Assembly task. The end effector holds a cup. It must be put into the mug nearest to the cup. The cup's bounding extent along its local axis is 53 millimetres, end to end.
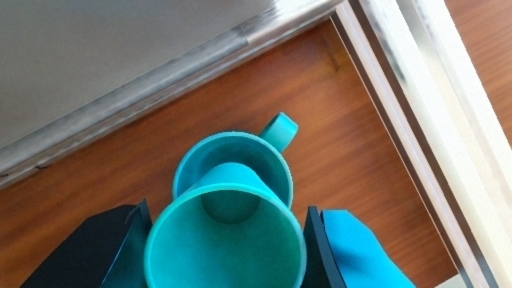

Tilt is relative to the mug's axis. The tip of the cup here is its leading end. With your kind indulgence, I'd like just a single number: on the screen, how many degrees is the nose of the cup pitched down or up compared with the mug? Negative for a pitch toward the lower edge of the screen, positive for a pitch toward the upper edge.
+4°
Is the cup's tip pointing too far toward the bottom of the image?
No
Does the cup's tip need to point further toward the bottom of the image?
Yes
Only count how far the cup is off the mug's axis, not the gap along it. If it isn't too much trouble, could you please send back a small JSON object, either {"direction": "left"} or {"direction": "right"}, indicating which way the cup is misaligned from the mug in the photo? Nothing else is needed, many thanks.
{"direction": "left"}
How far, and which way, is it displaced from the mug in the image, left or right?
1.0 mm left
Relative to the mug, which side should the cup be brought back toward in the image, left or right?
Right
